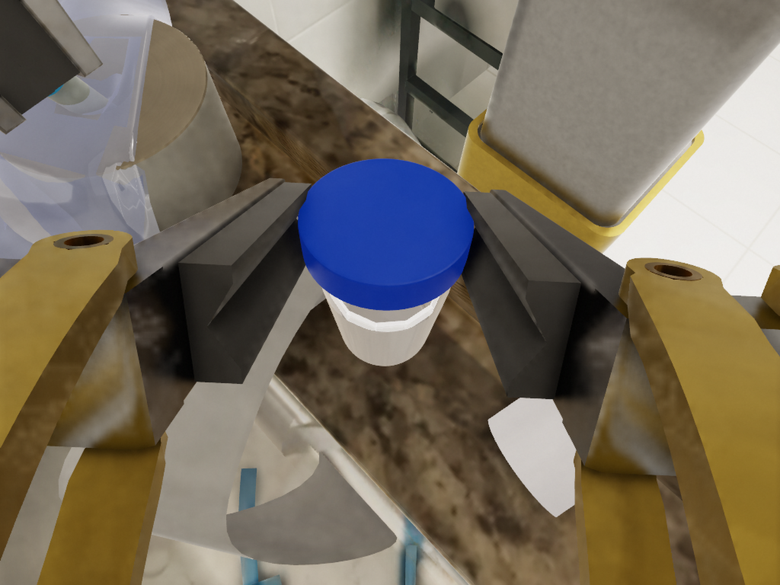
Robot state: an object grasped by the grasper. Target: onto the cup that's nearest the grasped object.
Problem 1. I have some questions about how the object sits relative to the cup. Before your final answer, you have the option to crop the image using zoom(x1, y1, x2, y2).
zoom(210, 120, 490, 400)
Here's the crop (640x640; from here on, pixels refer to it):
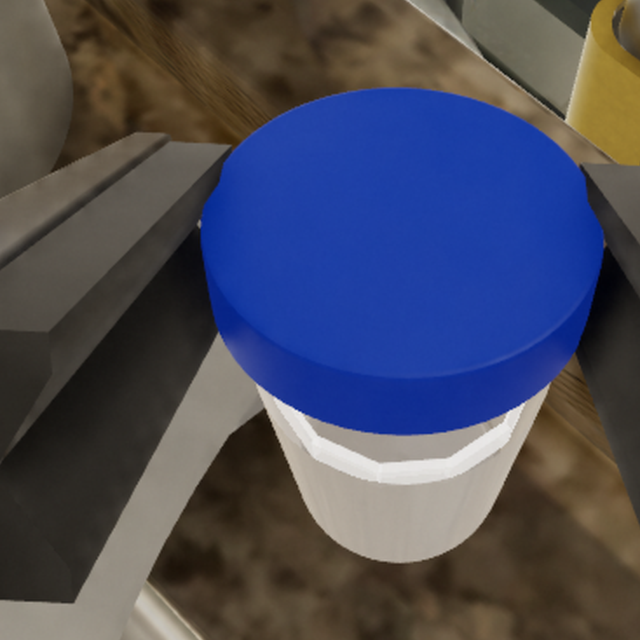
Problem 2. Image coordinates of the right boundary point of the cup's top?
(539, 348)
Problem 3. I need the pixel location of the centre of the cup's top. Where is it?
(403, 344)
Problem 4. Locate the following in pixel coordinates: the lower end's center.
(401, 276)
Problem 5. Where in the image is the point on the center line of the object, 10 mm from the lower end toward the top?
(403, 217)
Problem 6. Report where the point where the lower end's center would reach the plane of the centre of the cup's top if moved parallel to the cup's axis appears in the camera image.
(399, 365)
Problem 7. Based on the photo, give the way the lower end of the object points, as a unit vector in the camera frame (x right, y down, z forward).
[-0.04, 0.57, 0.82]
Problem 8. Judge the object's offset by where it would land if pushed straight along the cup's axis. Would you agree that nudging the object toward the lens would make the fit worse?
Yes
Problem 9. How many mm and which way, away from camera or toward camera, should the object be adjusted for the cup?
3 mm away from the camera.
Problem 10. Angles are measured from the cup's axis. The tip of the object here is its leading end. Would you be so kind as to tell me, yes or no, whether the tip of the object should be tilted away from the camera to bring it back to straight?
Yes
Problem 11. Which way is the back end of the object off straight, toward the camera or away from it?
Away from the camera, by 12.4°.
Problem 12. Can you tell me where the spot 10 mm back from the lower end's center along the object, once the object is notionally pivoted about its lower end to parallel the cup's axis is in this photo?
(402, 232)
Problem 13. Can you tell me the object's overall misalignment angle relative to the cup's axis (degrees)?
12.4 degrees
